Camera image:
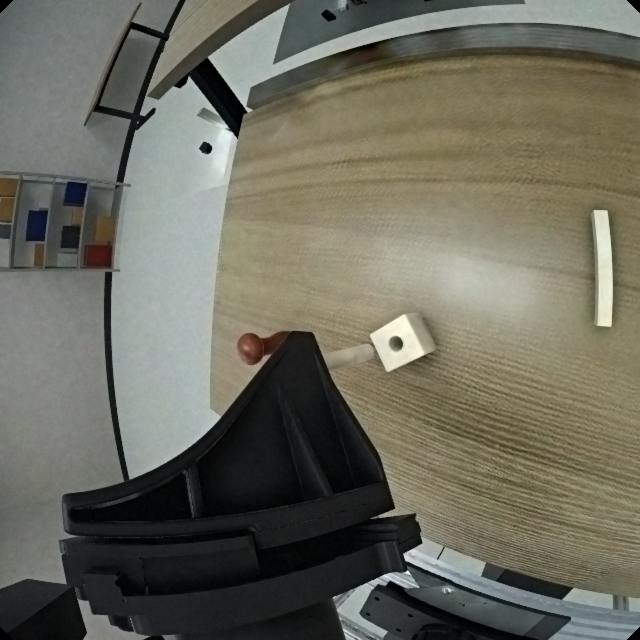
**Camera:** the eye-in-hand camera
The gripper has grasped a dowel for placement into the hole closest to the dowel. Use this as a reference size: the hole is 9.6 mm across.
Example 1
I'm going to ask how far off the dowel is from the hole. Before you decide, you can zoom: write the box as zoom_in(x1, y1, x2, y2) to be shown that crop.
zoom_in(290, 290, 410, 410)
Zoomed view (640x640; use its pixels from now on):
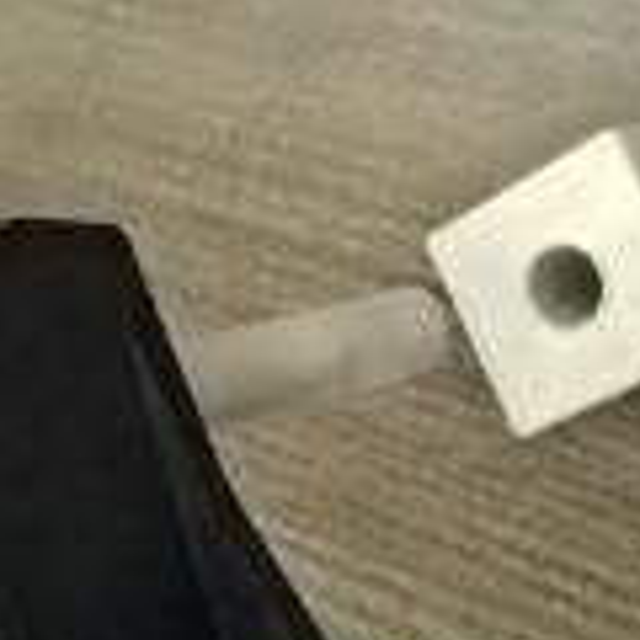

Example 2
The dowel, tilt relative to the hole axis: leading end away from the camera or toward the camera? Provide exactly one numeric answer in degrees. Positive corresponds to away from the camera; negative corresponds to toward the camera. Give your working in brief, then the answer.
Leading end at [417, 328]
20 mm back along its center line: [272, 367]
If it were straight, that would be at [311, 357]
The difference has a component of 44.1 px away from the camera
At about 8.77 px/mm, that's 44.1 / 8.77 = 5.0 mm
Its rear end leans asin(5.0 / 20) = 14° that way, so its leading end points toward the camera
So: -14
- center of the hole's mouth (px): [563, 287]
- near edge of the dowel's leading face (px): [447, 319]
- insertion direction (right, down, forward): [0.62, -0.05, 0.78]
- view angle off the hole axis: 25°
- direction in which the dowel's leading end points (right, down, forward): [0.79, -0.12, 0.60]
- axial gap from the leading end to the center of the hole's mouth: 36.1 mm
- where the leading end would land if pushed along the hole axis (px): [562, 286]
